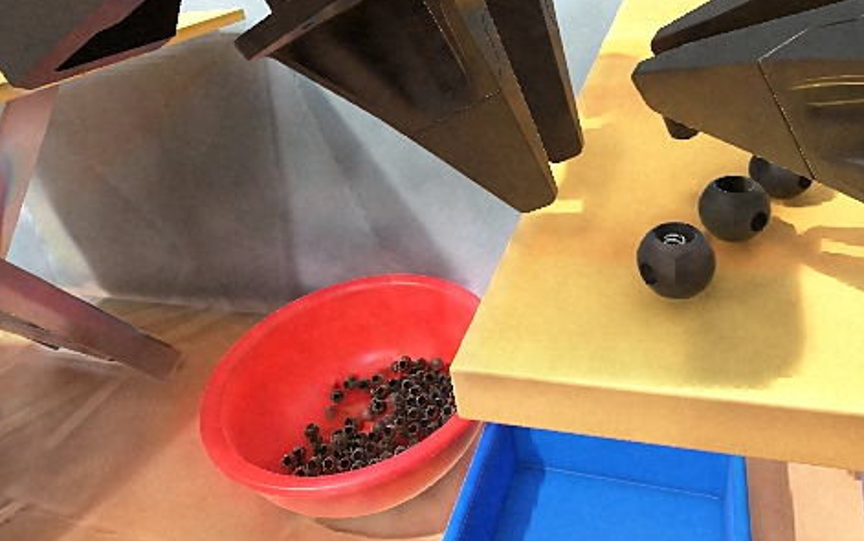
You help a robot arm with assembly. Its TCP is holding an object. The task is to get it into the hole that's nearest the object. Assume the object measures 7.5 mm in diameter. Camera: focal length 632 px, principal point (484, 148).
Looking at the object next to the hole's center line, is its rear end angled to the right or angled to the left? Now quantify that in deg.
left, 14.5°
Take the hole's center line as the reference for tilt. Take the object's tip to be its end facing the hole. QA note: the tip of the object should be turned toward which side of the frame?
Left
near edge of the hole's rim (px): (675, 243)
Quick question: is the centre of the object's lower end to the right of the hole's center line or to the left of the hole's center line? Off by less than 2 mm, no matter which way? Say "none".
right
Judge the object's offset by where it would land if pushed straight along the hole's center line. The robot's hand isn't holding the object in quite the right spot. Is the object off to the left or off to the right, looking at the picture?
It's off to the right.
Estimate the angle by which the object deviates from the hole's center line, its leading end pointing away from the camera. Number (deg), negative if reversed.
21.1
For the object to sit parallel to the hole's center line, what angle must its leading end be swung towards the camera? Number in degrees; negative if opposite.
21.1
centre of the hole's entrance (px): (675, 233)
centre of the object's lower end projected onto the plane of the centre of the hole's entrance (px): (687, 215)
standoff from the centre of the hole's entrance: 22.5 mm
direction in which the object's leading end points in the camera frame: [0.45, 0.68, 0.57]
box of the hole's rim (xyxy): [654, 223, 695, 243]
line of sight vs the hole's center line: 59.0°
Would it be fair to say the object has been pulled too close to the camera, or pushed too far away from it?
pushed
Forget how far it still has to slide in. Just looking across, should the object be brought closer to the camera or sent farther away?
closer
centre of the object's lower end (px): (686, 129)
